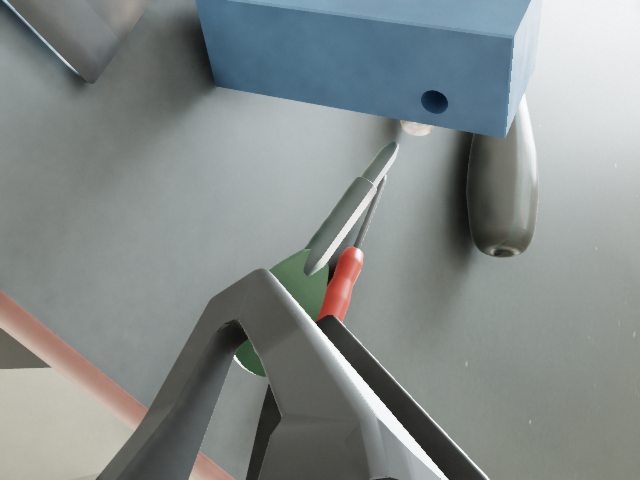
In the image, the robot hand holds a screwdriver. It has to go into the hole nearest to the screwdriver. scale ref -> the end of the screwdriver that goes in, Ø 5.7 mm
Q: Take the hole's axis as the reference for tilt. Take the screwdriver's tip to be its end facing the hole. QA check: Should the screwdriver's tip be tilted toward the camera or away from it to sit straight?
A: The tip should be tilted 18.6° away from the camera.
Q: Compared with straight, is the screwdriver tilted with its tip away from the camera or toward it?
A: It's tilted with its tip toward the camera.
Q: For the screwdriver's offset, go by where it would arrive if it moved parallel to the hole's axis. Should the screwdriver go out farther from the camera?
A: No
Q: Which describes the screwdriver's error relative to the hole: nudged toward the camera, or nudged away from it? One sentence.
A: It's nudged away from the camera.
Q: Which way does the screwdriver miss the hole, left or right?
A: left
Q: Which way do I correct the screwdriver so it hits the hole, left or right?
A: right
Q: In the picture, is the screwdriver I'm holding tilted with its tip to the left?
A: No
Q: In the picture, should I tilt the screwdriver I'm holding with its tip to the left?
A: Yes
